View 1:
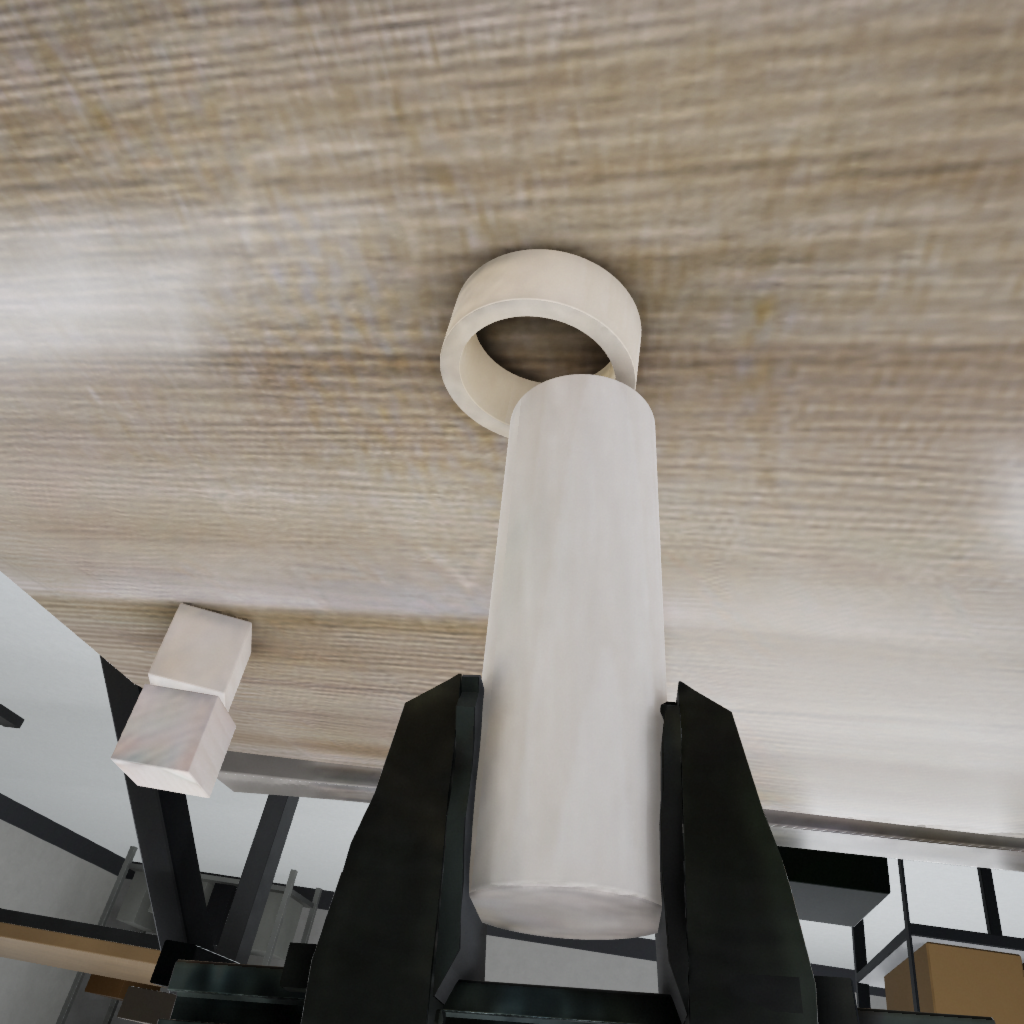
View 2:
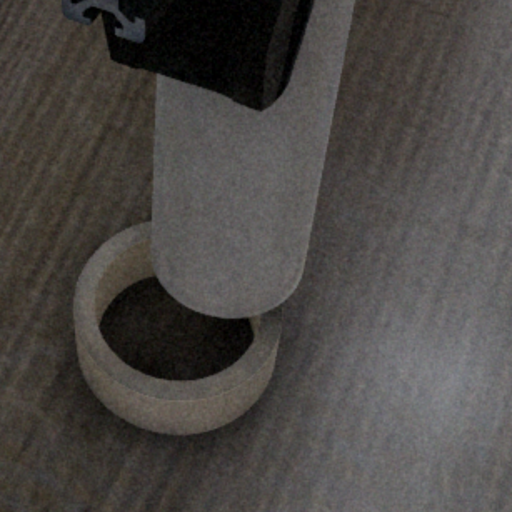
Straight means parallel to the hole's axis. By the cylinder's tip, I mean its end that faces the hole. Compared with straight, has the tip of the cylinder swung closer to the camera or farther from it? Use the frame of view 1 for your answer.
farther
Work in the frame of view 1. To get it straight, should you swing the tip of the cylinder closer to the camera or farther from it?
closer
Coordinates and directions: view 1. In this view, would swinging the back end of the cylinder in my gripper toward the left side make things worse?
No
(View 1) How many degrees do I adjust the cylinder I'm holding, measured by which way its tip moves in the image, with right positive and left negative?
5°
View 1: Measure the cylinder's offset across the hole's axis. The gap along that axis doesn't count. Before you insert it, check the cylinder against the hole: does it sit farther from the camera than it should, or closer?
Farther
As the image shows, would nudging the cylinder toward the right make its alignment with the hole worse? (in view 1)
Yes
